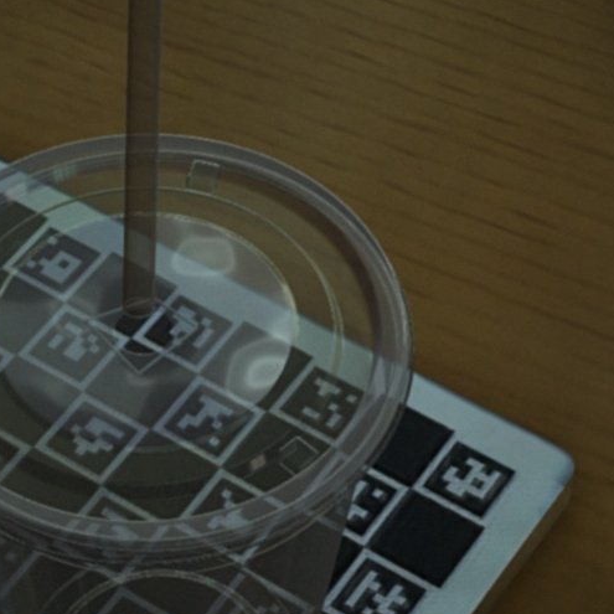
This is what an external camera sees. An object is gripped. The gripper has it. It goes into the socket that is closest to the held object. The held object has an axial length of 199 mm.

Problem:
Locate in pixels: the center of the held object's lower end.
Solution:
[138, 308]
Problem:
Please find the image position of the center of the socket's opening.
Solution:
[137, 332]
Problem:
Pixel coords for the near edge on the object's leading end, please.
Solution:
[138, 318]
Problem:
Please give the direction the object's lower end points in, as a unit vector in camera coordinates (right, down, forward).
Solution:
[-0.03, 0.81, 0.59]
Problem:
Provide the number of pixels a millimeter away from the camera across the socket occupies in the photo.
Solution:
4.1
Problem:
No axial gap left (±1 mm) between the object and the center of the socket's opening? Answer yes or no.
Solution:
no
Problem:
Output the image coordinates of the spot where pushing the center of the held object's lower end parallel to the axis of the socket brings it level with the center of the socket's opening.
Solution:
[138, 334]
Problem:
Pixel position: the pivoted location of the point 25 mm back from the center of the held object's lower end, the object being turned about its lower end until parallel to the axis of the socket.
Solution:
[137, 217]
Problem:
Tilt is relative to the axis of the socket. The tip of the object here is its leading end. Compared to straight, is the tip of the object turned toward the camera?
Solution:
Yes
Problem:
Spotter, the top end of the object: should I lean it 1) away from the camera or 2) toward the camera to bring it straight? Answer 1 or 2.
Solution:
2
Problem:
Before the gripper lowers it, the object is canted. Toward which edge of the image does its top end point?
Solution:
Right
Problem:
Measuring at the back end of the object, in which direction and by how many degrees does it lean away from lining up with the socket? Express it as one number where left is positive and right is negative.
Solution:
-2°
